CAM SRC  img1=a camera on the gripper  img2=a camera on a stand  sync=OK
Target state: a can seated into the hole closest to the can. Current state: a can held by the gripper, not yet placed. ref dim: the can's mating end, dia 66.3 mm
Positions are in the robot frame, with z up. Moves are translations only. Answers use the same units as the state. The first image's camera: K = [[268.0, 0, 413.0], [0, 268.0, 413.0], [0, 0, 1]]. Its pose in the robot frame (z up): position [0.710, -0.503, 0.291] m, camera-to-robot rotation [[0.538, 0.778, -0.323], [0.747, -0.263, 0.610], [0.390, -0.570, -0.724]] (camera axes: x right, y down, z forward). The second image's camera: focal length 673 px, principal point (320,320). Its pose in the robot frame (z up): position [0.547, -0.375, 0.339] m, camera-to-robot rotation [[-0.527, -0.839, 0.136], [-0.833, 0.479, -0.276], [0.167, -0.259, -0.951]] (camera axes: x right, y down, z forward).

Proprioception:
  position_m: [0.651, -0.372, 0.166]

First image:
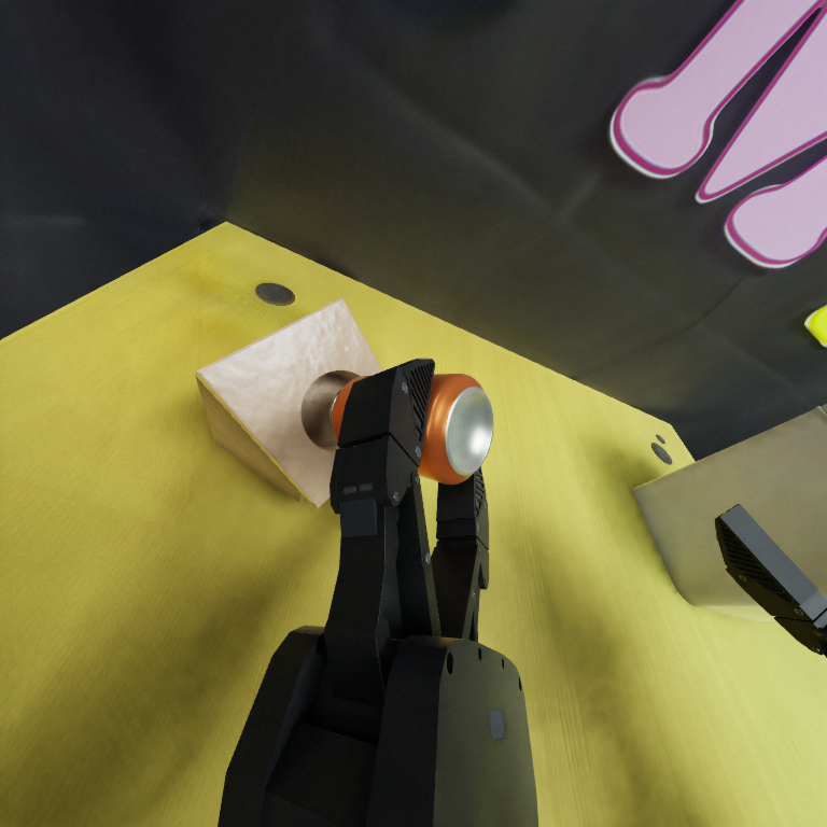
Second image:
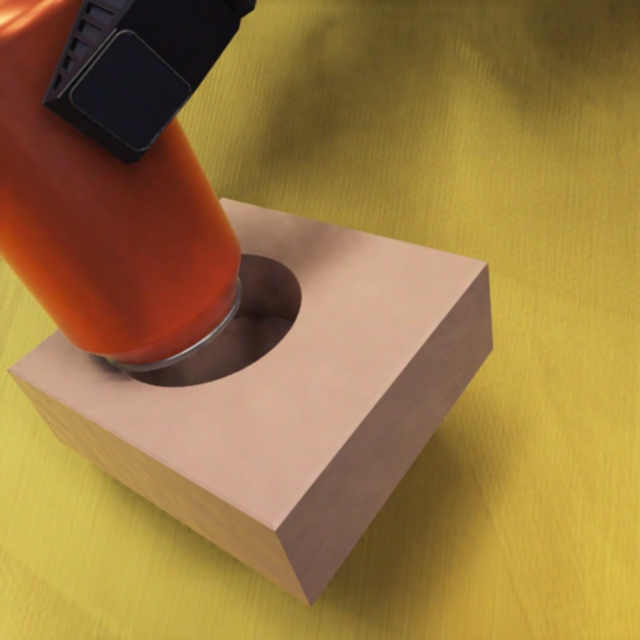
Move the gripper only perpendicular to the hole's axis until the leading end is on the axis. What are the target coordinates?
[0.647, -0.382, 0.169]
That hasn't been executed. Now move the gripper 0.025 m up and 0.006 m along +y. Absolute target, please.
[0.651, -0.366, 0.191]
